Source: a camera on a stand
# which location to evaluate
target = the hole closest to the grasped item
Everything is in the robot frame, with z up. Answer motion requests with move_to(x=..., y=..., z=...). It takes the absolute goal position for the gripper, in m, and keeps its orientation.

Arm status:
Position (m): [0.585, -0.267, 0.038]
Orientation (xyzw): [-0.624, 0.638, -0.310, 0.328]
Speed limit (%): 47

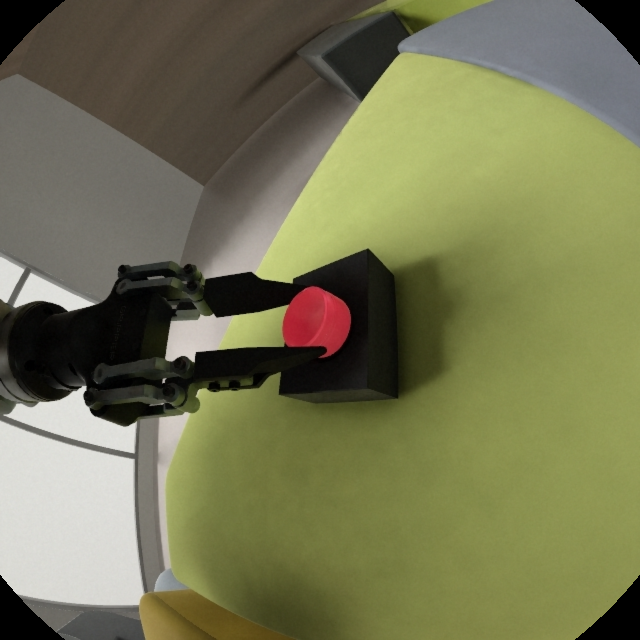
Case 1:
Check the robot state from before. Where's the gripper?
[0.585, -0.267, 0.038]
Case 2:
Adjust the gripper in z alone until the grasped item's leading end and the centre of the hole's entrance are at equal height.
move_to(x=0.585, y=-0.267, z=0.037)
